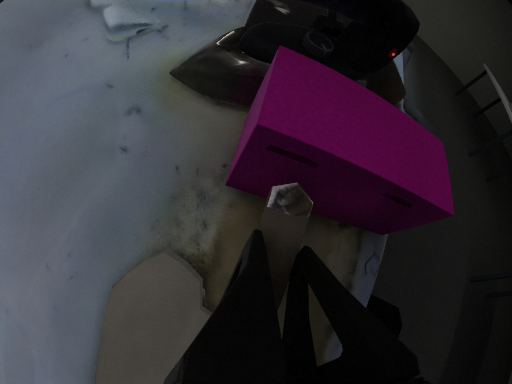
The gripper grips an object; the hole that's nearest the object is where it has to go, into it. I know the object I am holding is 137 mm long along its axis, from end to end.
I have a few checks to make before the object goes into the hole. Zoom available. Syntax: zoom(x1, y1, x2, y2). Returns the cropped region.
zoom(210, 120, 400, 310)
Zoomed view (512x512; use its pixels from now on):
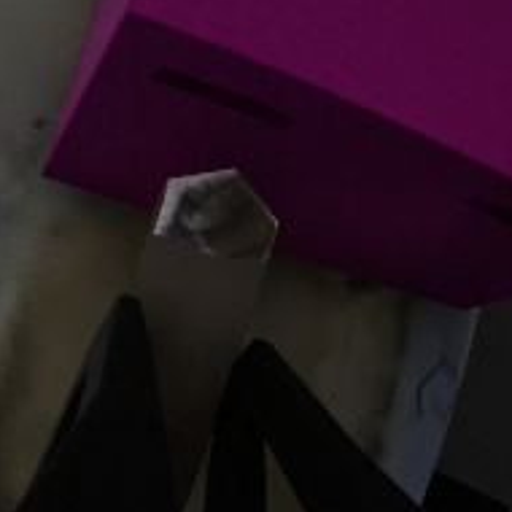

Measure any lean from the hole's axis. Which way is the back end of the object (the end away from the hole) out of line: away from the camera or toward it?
Away from the camera

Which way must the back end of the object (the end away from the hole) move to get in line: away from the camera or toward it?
Toward it

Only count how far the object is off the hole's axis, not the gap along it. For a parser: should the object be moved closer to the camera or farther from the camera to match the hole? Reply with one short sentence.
It should be moved closer to the camera.

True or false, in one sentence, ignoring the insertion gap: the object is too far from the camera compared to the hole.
True, it is too far from the camera.

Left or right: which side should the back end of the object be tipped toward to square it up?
Right

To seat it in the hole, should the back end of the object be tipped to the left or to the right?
right

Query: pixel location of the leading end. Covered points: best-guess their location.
(233, 168)

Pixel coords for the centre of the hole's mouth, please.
(226, 98)

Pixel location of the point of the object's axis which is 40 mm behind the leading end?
(170, 367)

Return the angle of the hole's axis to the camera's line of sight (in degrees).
58°

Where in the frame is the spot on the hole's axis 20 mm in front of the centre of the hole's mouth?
(209, 200)

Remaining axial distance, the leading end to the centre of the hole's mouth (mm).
5.8 mm

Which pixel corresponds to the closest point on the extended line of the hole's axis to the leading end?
(222, 126)

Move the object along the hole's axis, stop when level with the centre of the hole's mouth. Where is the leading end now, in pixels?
(237, 142)

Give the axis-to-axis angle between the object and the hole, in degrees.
13°
